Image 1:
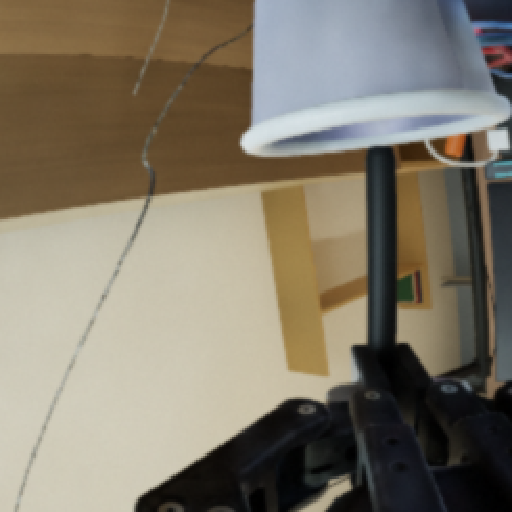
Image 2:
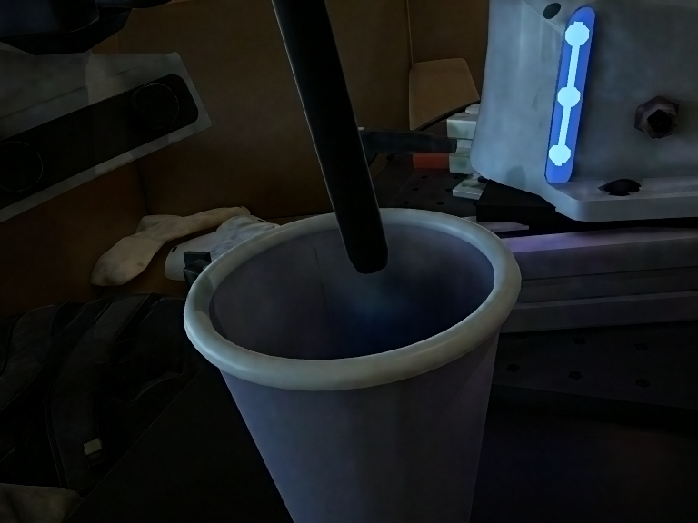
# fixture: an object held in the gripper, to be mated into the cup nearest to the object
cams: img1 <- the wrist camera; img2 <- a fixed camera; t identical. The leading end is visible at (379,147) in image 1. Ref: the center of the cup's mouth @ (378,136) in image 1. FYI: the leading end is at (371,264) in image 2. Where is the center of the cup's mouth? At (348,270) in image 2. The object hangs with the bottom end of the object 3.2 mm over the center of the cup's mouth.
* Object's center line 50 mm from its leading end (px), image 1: (382,292)
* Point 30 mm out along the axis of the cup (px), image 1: (390,226)
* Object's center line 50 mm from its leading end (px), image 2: (319,74)
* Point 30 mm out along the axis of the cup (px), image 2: (332,163)
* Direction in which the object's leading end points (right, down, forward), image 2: [0.25, 0.84, 0.48]
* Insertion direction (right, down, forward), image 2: [0.13, 0.88, 0.45]
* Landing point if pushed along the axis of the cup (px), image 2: (373,275)
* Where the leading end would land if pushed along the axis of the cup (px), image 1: (378,138)
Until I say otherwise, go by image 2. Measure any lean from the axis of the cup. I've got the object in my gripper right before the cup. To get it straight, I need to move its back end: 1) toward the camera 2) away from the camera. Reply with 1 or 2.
2
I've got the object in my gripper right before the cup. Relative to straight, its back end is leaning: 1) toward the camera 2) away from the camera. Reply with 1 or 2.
1
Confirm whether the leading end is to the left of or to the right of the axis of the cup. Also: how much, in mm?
Right, 6 mm
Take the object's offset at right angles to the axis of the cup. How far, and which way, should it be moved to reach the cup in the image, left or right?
6 mm left
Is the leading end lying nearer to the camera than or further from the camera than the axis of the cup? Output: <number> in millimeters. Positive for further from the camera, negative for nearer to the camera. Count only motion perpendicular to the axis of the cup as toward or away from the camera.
-5
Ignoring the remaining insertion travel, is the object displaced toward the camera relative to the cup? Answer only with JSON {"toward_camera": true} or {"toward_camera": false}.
{"toward_camera": true}
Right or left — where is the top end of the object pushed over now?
It is pushed over to the left.
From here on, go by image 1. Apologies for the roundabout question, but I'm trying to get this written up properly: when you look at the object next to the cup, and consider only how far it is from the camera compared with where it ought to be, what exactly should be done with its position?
Move it closer to the camera
